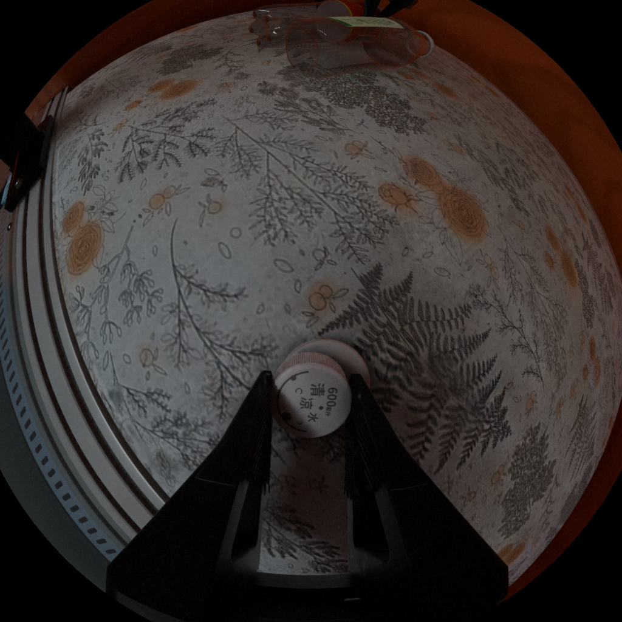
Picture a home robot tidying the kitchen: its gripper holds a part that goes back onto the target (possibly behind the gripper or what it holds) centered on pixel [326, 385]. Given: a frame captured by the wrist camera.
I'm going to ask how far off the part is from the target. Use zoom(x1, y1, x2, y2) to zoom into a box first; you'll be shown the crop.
zoom(220, 300, 410, 490)
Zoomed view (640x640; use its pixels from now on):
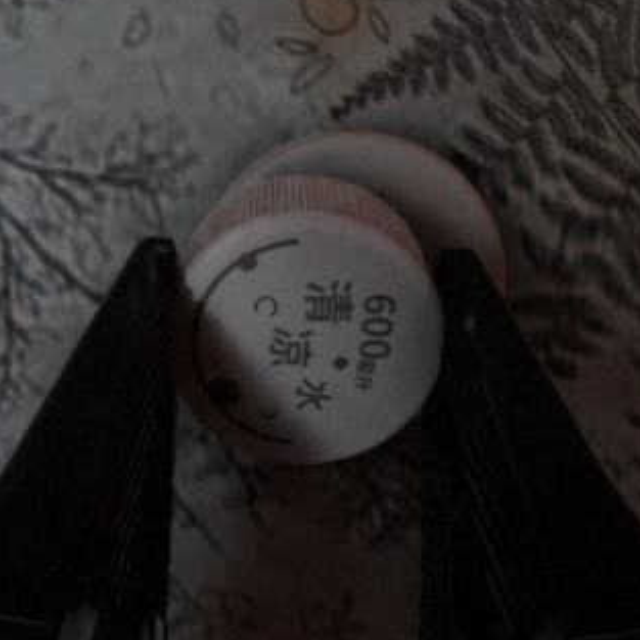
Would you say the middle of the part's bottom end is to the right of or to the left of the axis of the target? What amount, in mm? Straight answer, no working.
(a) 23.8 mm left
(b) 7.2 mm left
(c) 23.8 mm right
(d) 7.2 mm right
b
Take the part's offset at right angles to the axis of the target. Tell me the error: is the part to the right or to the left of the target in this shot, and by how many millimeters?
To the left, 7.2 millimeters
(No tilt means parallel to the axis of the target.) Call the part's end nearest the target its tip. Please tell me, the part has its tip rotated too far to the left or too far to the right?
Too far to the right.
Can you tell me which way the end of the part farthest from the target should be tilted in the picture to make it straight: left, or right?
Right
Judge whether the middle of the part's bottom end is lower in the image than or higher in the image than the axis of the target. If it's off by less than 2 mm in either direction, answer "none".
none
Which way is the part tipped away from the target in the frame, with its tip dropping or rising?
rising
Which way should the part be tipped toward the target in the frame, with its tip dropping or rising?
dropping
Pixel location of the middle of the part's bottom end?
(302,296)
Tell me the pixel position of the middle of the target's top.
(359,286)
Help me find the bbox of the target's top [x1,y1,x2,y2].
[201, 131, 507, 434]
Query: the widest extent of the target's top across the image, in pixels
311
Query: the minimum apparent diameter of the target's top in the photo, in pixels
299
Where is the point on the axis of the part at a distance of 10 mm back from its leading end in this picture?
(304,328)
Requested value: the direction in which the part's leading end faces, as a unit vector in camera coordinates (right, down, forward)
[-0.02, -0.02, 1.00]
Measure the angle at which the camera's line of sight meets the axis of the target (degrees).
12
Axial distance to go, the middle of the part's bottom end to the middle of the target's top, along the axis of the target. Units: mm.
Can't tell exactly from nearly end-on: about 0 to 6 mm. A side view would help.
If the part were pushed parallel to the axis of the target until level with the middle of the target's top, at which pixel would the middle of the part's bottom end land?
(299,291)
